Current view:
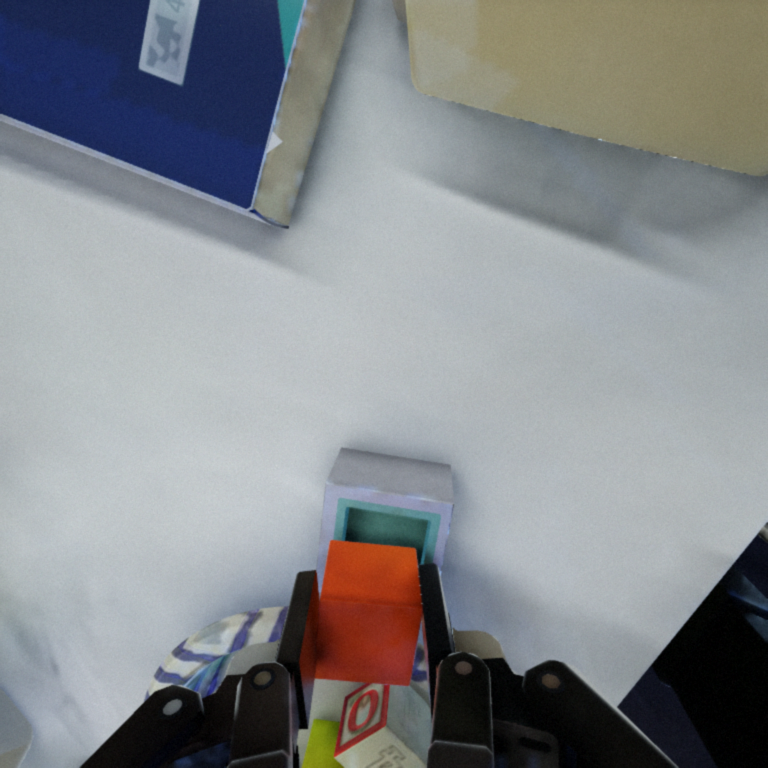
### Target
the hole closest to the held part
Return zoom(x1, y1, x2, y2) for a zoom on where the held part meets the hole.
zoom(240, 470, 480, 710)
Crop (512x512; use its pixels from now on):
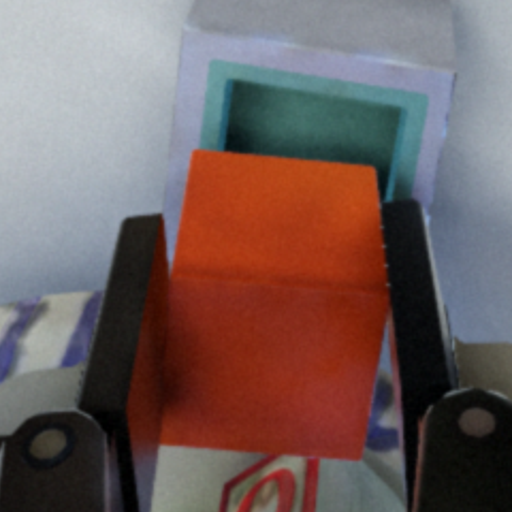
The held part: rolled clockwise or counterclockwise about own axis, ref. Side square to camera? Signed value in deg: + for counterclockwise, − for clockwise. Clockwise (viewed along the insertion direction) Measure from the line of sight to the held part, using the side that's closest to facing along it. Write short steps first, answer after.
Across its leading end, its midline runs from (183, 223) to (363, 239)
Square to the camera, that would run from (183, 229) to (364, 233)
So it's rolled about 5° clockwise
So: -5
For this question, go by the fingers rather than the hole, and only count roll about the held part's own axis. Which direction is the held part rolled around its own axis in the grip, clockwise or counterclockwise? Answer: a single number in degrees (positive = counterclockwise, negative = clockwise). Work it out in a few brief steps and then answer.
Across its leading end, its midline runs from (183, 223) to (363, 239)
Square in the fingers, that would run from (183, 236) to (364, 226)
So it's rolled about 10° clockwise
So: -10
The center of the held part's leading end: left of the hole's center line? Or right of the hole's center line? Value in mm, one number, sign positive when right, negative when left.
-3.4
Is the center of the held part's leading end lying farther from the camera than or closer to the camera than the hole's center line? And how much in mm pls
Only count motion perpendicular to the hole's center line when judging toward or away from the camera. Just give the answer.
Farther, 7.1 mm
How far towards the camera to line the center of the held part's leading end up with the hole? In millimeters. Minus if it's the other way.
+7.1
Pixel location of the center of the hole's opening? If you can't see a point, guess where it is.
(305, 171)
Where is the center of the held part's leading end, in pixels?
(274, 231)
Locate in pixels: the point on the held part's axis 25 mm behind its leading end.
(271, 348)
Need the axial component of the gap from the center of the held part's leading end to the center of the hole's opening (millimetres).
7.7 mm
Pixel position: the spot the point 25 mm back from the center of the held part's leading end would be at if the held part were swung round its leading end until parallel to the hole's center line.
(252, 343)
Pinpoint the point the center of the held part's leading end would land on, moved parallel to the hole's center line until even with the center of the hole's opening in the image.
(279, 203)
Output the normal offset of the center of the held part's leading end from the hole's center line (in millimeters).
7.9 mm
